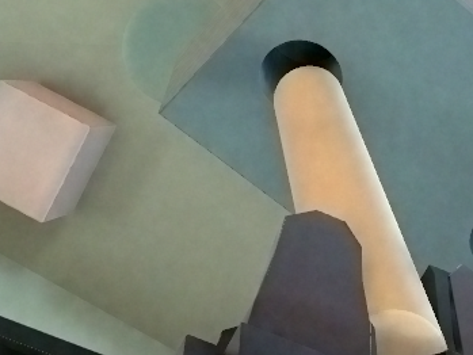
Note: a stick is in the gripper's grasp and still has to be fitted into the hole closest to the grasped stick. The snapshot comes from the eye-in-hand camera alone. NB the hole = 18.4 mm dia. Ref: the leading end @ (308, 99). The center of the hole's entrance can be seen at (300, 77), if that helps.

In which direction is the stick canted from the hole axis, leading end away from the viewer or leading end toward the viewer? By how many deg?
away, 12°
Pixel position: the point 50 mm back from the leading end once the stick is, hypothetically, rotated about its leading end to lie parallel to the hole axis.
(293, 229)
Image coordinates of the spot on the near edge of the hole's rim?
(305, 40)
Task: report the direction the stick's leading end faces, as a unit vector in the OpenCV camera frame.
[-0.09, -0.22, 0.97]
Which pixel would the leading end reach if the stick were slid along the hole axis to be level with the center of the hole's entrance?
(310, 83)
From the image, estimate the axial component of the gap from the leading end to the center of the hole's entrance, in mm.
7 mm
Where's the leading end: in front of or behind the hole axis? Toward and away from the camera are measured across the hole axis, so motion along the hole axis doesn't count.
behind
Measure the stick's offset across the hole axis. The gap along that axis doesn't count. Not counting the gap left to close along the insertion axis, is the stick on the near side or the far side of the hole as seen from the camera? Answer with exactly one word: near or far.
far
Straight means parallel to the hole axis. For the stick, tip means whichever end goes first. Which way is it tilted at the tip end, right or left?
left
